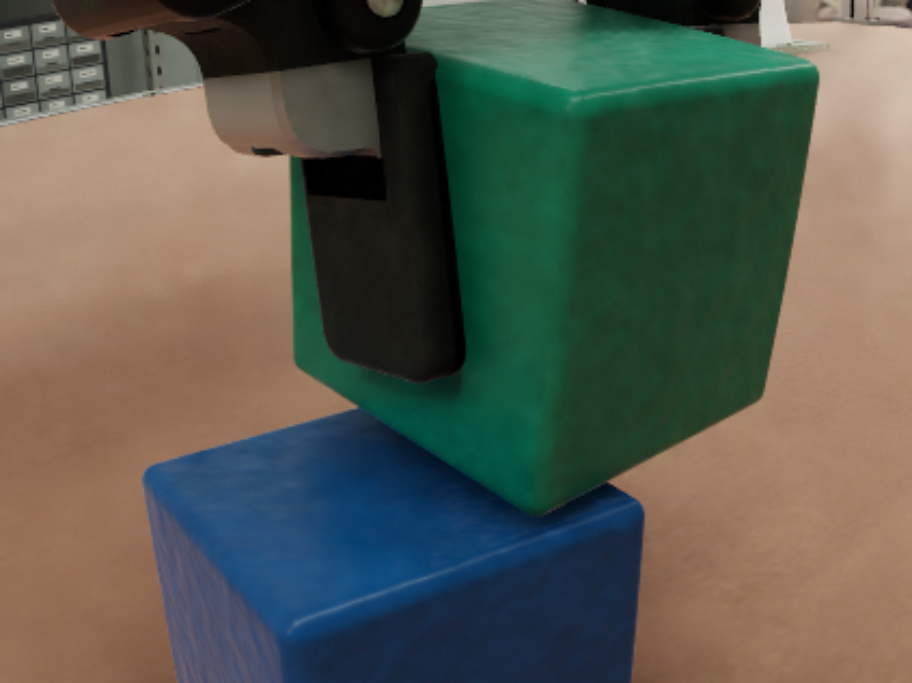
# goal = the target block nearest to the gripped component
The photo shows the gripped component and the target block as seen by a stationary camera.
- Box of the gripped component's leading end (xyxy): [288, 288, 765, 527]
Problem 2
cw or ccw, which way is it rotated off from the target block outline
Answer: ccw
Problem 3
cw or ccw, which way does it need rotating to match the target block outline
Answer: cw
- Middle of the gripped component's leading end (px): [529, 385]
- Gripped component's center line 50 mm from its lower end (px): [558, 38]
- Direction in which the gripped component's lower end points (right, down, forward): [-0.01, 0.83, 0.56]
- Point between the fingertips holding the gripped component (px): [546, 332]
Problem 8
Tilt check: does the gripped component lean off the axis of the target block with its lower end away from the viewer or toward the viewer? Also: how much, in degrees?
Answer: Away, 6°
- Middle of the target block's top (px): [379, 480]
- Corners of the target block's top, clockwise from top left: [137, 462], [442, 380], [651, 499], [285, 630]
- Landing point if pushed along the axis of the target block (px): [529, 413]
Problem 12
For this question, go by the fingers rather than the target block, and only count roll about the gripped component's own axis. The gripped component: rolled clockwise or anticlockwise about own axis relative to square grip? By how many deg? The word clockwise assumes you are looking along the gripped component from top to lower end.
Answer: Anticlockwise, 3°
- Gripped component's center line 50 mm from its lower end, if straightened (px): [525, 32]
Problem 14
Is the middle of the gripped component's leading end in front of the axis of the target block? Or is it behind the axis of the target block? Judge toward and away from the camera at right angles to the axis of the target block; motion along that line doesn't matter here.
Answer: Behind
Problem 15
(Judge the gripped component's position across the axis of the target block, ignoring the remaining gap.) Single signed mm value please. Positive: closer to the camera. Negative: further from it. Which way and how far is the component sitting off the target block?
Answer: -20.3
